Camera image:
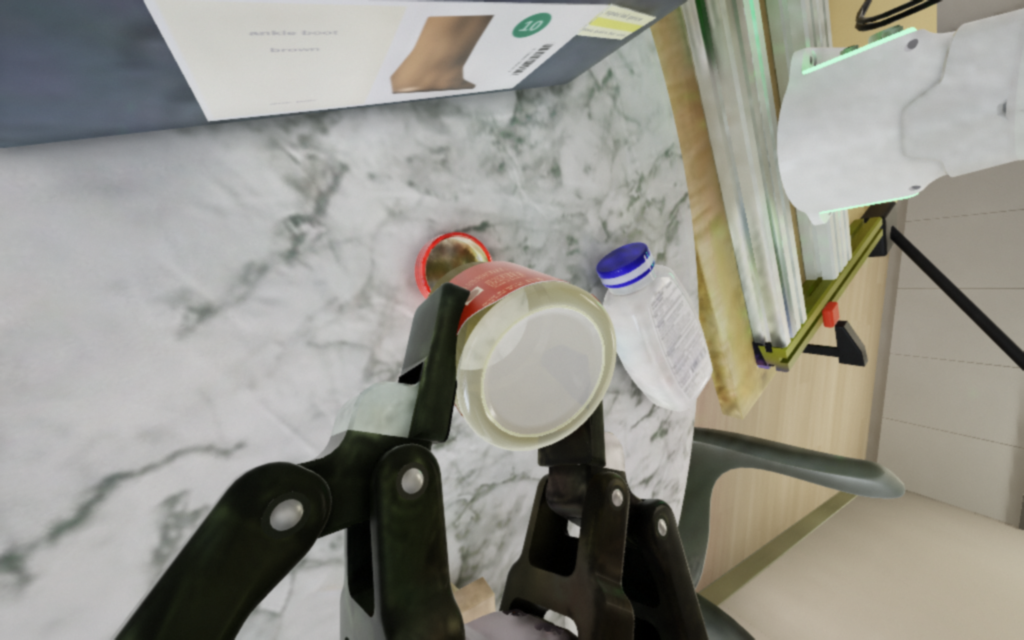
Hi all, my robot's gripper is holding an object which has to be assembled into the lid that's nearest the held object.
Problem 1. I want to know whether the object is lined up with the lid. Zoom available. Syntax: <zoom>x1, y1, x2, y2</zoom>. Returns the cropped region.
<zoom>280, 120, 760, 600</zoom>
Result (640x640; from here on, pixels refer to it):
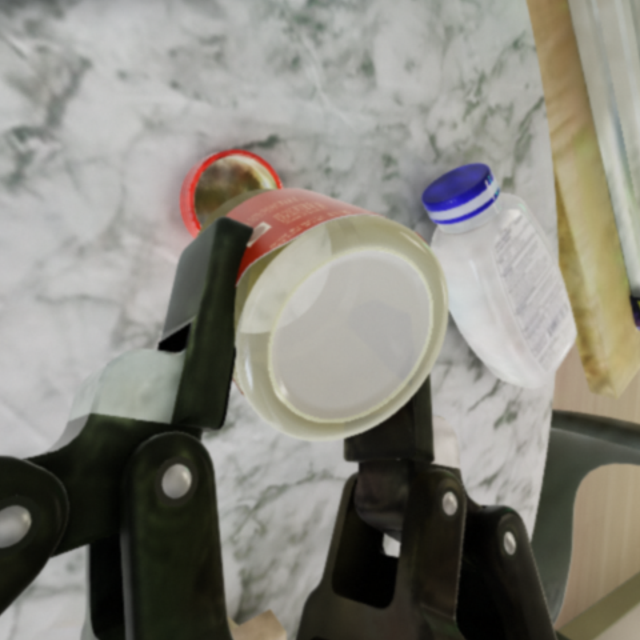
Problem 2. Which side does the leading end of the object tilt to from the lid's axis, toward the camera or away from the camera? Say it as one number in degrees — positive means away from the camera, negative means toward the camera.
6.3
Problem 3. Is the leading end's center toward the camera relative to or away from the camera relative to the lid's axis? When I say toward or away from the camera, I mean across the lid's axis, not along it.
Toward
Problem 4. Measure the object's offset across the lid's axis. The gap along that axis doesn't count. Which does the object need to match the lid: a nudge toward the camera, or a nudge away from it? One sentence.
It needs a nudge away from the camera.
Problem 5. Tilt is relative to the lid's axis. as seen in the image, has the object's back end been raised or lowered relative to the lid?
it's been lowered.
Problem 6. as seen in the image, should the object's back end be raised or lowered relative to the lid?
it should be raised.
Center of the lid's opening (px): (240, 202)
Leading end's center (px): (264, 263)
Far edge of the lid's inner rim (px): (283, 204)
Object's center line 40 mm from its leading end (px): (335, 322)
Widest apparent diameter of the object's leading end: 150 px
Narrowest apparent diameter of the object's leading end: 135 px
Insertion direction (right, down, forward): [-0.54, -0.08, 0.84]
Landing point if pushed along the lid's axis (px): (183, 250)
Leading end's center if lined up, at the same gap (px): (340, 194)
